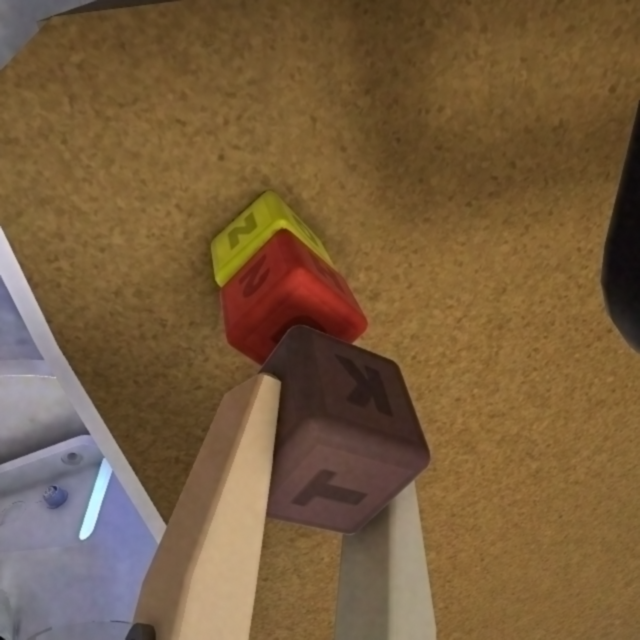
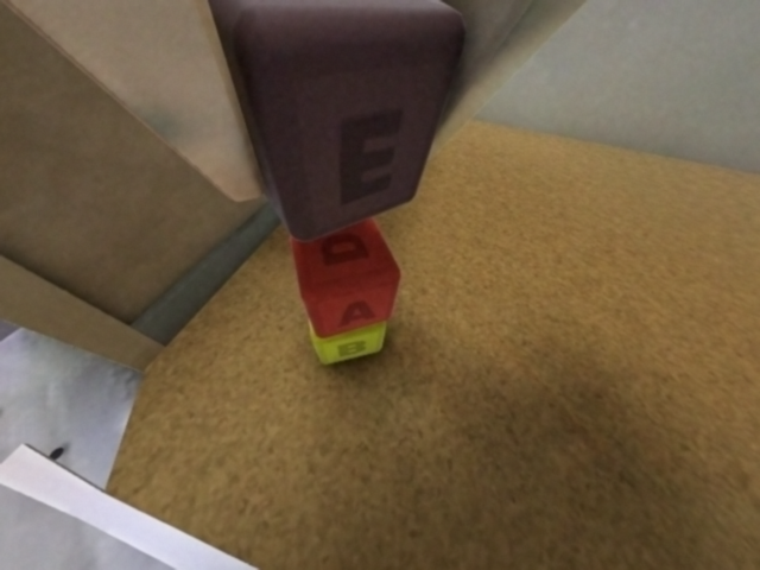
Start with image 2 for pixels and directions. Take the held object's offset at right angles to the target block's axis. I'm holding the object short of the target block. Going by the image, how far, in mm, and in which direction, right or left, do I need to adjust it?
1.6 mm, right
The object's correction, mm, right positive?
1.6 mm
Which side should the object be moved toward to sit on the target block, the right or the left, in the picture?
right
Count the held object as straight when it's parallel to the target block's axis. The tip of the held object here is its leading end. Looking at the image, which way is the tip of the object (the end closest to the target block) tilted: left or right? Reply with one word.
left
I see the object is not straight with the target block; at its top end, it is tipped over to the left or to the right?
It is tipped to the right.
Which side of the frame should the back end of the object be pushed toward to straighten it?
Left
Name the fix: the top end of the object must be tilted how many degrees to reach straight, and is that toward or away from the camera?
7 degrees away from the camera
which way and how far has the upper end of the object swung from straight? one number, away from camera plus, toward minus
-7°
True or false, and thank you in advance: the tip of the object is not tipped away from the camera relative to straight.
False
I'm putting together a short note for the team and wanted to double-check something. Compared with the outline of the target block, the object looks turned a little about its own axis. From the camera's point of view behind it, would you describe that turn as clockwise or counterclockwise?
Counterclockwise
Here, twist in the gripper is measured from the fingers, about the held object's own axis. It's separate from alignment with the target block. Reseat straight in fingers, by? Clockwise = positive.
+6°
